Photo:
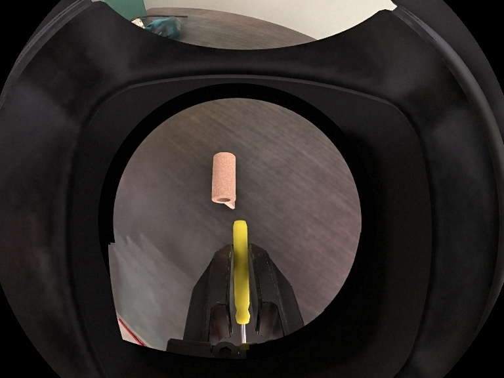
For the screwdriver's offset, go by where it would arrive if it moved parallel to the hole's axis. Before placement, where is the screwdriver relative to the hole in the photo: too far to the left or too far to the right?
It's too far to the right.
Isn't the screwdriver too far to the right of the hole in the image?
Yes
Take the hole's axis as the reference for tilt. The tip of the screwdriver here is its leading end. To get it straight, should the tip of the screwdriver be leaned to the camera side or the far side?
Lean it 5° to the camera side.
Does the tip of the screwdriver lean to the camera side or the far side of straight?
It leans to the far side, by 5°.
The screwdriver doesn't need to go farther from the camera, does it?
Yes, it does.
